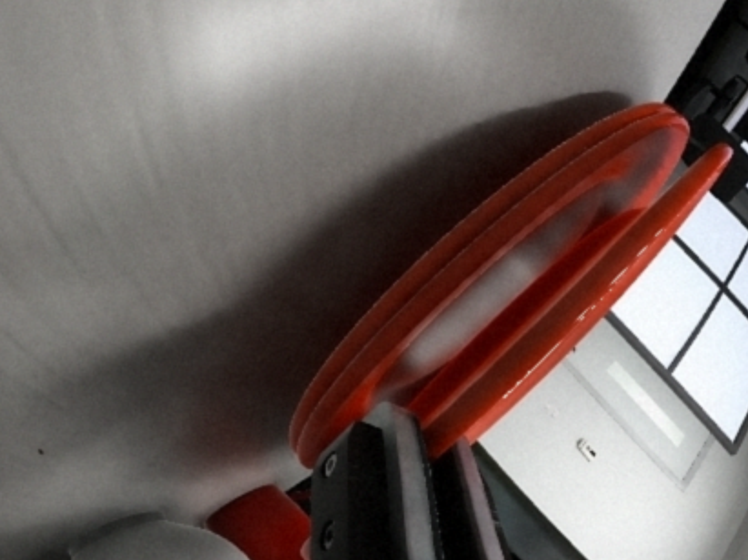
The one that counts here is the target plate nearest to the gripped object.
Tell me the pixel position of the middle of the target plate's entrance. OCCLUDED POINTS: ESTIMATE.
[517, 318]
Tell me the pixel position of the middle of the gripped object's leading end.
[510, 346]
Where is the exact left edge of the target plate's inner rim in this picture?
[351, 458]
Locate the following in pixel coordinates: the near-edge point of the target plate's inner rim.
[487, 264]
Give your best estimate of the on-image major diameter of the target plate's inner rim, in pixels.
489
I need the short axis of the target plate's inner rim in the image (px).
78
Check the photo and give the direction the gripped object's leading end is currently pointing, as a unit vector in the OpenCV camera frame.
[-0.67, -0.65, 0.34]
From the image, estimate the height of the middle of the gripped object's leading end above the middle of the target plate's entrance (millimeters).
10.1
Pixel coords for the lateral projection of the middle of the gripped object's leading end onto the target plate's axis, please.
[530, 332]
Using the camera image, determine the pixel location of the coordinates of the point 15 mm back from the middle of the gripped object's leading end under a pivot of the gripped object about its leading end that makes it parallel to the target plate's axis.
[530, 369]
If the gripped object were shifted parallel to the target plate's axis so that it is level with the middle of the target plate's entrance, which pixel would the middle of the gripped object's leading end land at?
[496, 330]
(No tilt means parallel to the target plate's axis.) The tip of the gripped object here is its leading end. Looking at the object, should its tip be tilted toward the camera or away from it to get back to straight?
toward
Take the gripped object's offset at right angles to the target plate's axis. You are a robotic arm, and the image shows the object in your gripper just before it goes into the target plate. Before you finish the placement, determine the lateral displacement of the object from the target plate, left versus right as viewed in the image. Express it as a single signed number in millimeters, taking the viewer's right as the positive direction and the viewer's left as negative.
-12.3 mm
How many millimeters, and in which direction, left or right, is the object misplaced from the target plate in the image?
12.3 mm, left
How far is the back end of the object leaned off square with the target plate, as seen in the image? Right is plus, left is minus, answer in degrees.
3°
